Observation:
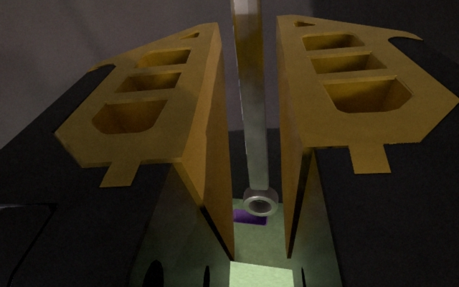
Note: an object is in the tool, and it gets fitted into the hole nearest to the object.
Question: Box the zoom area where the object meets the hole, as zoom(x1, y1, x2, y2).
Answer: zoom(160, 107, 340, 287)
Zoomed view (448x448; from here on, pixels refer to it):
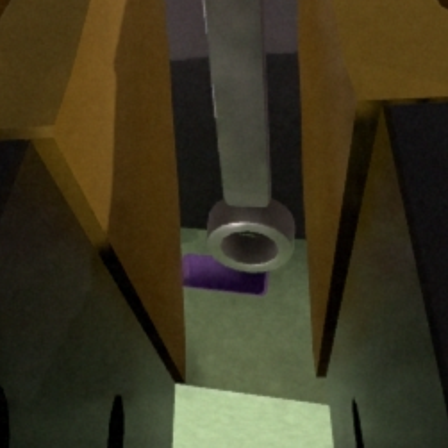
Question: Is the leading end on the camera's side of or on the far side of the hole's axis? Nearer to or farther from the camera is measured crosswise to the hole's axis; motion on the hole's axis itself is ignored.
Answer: Camera's side
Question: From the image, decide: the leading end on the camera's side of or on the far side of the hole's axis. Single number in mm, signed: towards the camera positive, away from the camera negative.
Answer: 3.4
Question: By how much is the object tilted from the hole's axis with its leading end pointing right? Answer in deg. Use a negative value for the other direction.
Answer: 2
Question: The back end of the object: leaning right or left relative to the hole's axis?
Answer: Left
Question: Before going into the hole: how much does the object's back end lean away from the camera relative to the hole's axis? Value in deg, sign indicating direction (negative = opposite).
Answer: -1
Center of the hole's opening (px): (223, 274)
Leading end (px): (252, 258)
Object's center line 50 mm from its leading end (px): (238, 66)
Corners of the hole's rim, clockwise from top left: (186, 254), (266, 263), (263, 295), (180, 285)
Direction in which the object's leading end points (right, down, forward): [0.11, 0.72, 0.68]
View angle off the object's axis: 34°
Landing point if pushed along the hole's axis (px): (252, 288)
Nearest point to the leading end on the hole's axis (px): (222, 244)
